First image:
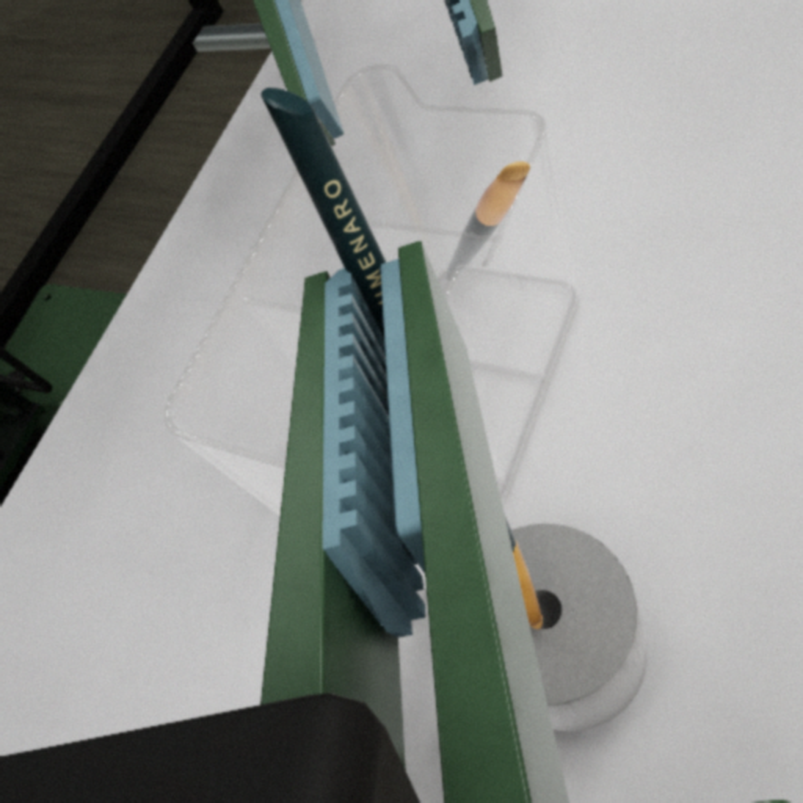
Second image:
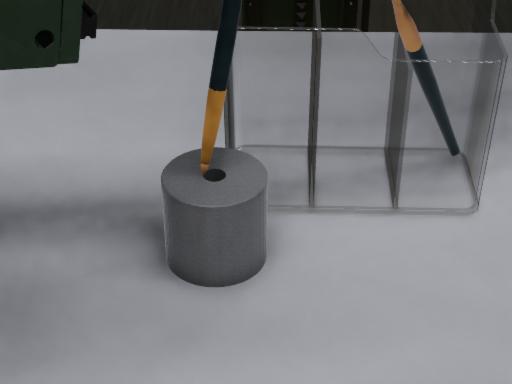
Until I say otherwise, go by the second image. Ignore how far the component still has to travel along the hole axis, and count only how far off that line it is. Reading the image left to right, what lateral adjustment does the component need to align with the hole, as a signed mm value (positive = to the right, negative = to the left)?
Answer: +5.0 mm

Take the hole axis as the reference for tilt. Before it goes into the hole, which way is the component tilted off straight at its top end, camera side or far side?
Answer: Far side

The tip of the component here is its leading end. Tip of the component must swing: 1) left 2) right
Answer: 2
